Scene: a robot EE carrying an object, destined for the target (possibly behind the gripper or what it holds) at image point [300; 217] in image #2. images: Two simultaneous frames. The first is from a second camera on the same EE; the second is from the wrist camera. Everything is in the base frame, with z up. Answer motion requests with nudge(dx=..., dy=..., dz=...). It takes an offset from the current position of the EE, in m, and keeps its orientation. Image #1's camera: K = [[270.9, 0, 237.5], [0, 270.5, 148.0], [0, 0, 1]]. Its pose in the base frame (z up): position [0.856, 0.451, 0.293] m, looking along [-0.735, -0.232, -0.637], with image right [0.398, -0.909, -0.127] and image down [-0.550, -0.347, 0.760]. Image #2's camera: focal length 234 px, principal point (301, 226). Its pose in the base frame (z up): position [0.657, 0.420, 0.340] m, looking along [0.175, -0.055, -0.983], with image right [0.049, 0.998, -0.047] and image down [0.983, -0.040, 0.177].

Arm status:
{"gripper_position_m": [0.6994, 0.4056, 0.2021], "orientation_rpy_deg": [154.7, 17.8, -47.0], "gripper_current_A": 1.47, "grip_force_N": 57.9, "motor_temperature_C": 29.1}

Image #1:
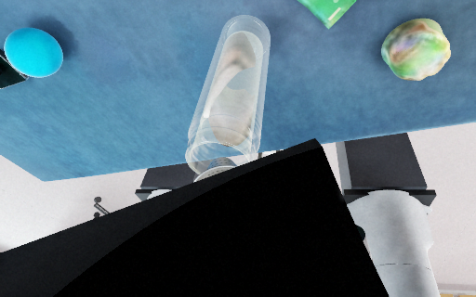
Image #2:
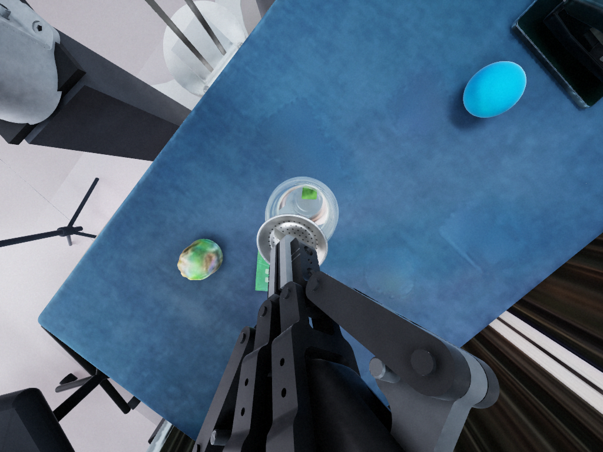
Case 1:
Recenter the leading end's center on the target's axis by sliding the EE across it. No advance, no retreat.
nudge(dx=-0.0051, dy=0.0018, dz=0.0000)
